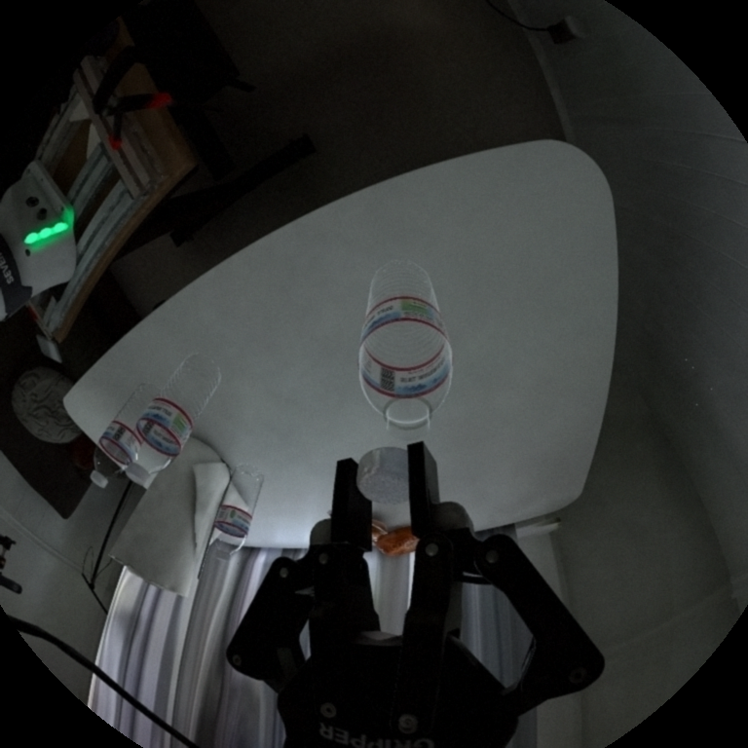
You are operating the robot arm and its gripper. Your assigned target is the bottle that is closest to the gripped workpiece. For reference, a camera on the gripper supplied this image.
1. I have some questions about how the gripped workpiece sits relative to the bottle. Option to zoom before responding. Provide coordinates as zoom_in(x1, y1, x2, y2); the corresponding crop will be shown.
zoom_in(310, 340, 460, 490)
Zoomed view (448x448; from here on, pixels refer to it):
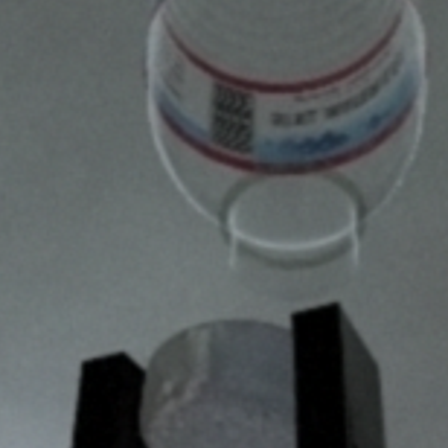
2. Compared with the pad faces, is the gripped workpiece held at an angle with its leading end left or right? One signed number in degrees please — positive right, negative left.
0
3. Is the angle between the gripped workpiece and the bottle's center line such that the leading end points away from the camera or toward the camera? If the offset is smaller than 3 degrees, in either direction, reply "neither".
away
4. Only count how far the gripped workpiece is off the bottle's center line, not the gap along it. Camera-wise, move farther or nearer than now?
Farther
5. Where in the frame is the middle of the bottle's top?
(294, 262)
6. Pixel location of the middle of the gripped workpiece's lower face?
(240, 381)
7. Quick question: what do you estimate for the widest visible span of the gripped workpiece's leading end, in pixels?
189 px
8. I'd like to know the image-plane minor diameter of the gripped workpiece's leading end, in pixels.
119 px
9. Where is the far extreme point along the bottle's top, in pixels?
(293, 302)
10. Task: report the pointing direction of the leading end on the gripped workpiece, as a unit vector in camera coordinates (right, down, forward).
[0.09, -0.54, 0.84]
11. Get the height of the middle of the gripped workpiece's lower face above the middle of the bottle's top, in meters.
0.030 m
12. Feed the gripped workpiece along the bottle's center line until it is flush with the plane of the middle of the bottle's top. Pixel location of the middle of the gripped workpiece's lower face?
(243, 238)
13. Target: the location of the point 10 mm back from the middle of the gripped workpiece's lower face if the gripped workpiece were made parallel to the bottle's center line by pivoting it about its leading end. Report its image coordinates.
(239, 438)
